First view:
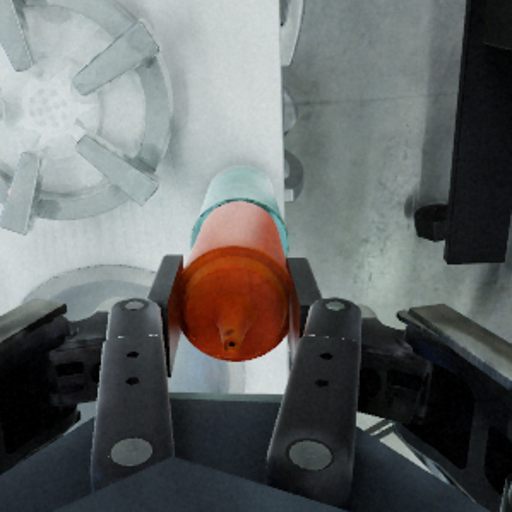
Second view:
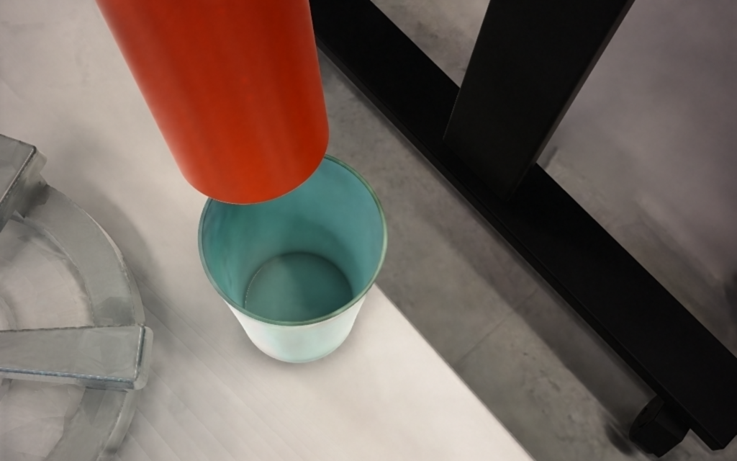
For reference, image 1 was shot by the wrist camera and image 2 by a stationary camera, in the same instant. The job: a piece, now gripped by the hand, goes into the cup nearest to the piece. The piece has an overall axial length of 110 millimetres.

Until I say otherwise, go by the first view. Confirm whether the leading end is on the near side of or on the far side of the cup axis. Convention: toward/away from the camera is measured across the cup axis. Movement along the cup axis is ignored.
Near side
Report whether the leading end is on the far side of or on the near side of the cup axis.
Near side
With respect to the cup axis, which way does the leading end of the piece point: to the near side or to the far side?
Far side
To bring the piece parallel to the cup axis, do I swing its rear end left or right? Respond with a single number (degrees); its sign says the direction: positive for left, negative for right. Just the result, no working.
-1
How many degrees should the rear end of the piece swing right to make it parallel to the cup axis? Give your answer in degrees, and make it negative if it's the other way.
1
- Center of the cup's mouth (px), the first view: [239, 245]
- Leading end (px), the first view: [239, 240]
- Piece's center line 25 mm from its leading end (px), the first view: [238, 254]
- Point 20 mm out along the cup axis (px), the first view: [239, 263]
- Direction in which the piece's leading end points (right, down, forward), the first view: [0.08, -0.22, 0.97]
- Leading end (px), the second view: [252, 140]
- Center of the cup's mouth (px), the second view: [293, 232]
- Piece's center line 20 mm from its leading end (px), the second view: [233, 79]
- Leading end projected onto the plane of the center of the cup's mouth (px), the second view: [260, 191]
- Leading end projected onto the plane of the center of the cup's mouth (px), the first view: [239, 217]
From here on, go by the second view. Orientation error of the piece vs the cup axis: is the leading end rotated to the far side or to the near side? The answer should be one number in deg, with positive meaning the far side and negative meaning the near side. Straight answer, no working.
-9
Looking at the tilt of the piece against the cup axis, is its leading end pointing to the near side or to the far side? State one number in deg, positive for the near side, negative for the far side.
9
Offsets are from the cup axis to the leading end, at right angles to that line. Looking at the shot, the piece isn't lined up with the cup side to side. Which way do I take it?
Right
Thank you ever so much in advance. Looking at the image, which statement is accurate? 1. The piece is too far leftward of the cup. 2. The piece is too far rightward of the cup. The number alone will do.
1
